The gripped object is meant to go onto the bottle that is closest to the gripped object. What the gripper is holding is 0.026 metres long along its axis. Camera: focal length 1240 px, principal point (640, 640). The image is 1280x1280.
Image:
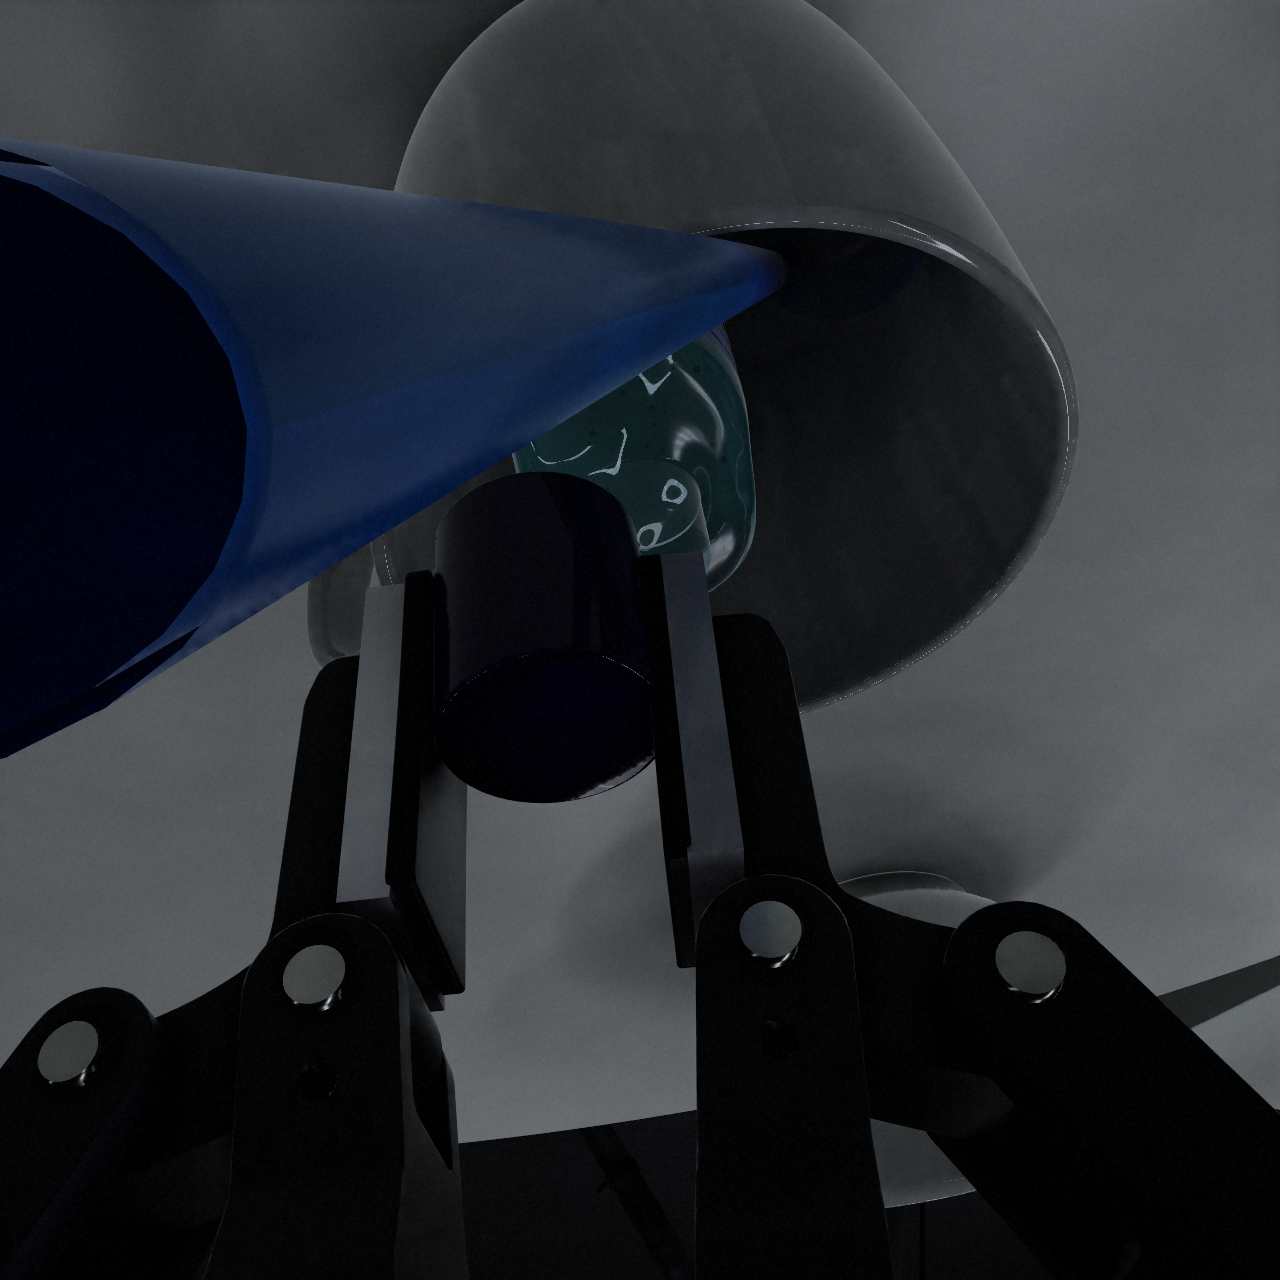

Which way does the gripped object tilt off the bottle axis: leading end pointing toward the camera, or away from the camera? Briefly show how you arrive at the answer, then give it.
Leading end at (535, 549)
20 mm back along its center line: (549, 685)
If it were straight, that would be at (549, 692)
The difference has a component of 6.5 px toward the camera
At about 6.25 px/mm, that's 6.5 / 6.25 = 1.0 mm
Its back end leans asin(1.0 / 20) = 3° that way, so its leading end points away from the camera
Answer: Away
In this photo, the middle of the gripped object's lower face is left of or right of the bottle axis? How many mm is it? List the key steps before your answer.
Leading end at (535, 549), bottle at (640, 504)
Gap along the axis ≈ 17.6 mm
Pushed straight on, it lands at (525, 444)
Its miss has a component of 105.7 px left
Scale that way ≈ 8.12 px/mm
Offset = 105.7 / 8.12 = 13.0 mm
Answer: Left, 13.0 mm
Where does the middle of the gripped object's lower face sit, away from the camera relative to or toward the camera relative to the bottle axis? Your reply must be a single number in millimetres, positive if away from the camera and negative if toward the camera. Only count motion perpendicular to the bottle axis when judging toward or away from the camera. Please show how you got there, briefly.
Leading end at (535, 549), bottle at (640, 504)
Gap along the axis ≈ 17.6 mm
Pushed straight on, it lands at (525, 444)
Its miss has a component of 75.5 px toward the camera
Scale that way ≈ 6.06 px/mm
Offset = 75.5 / 6.06 = 12.5 mm
Answer: -12.5
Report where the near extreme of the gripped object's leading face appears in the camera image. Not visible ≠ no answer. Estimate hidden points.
(520, 470)
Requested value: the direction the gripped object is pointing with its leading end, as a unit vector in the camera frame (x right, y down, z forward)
[-0.13, -0.72, 0.68]
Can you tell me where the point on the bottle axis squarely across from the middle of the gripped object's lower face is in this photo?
(659, 607)
